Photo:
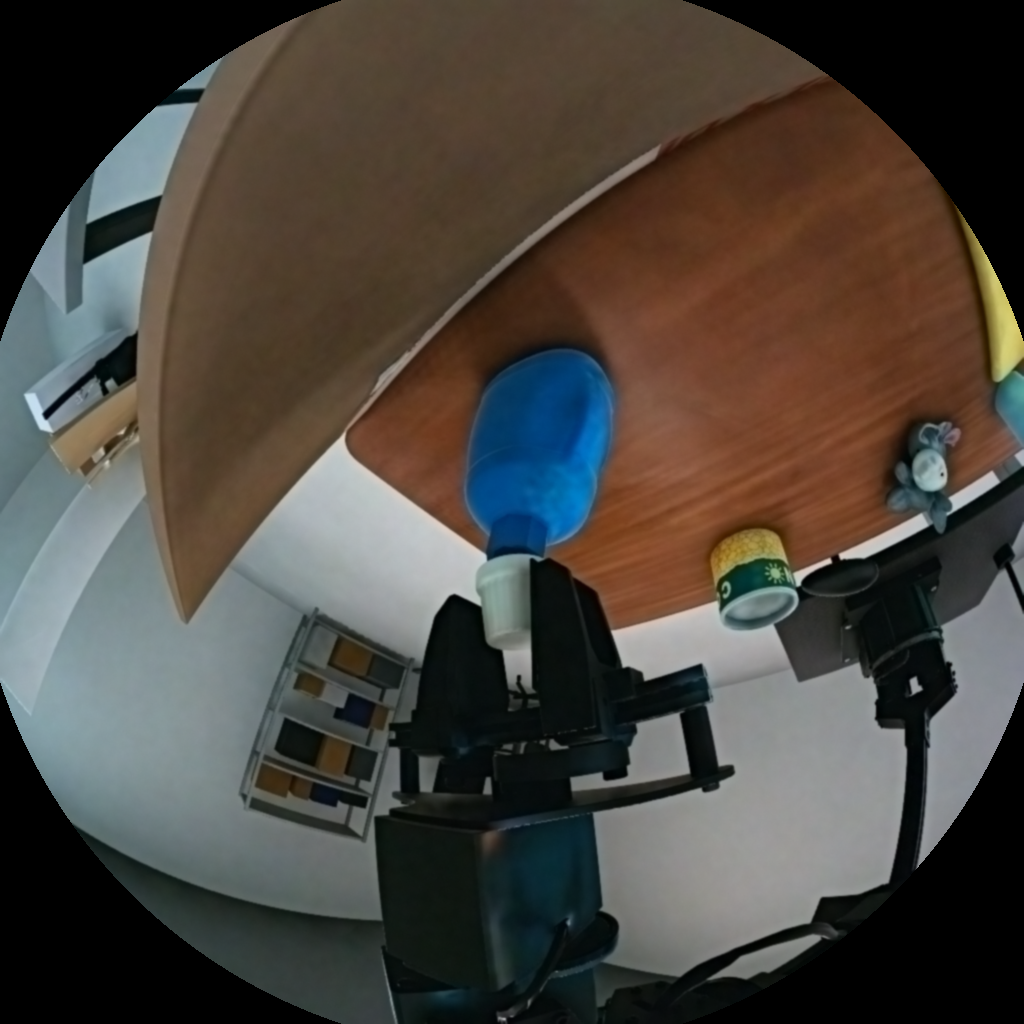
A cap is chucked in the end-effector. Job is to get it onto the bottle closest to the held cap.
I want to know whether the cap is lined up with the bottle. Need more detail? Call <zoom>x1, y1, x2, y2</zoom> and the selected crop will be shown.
<zoom>440, 530, 600, 690</zoom>
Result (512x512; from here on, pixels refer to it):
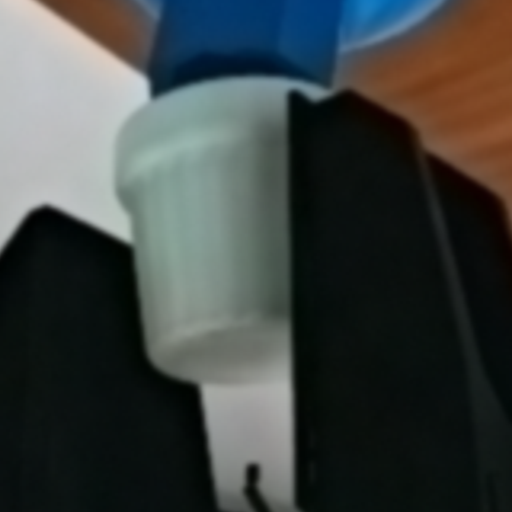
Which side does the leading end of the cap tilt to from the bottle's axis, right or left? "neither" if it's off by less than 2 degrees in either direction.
left
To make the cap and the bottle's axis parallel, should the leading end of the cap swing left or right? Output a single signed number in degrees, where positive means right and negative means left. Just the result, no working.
13
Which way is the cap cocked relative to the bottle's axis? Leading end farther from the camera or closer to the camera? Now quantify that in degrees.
2 degrees closer
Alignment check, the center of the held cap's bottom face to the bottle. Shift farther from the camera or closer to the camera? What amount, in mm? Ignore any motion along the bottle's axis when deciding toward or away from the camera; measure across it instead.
0.1 mm closer
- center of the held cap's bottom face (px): (238, 138)
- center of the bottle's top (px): (239, 102)
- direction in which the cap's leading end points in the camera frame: [-0.07, -0.78, 0.62]
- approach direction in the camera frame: [0.16, -0.74, 0.65]
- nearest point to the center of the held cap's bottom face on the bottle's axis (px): (233, 136)
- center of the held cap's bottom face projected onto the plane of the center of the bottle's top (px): (245, 104)
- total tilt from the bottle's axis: 14 degrees
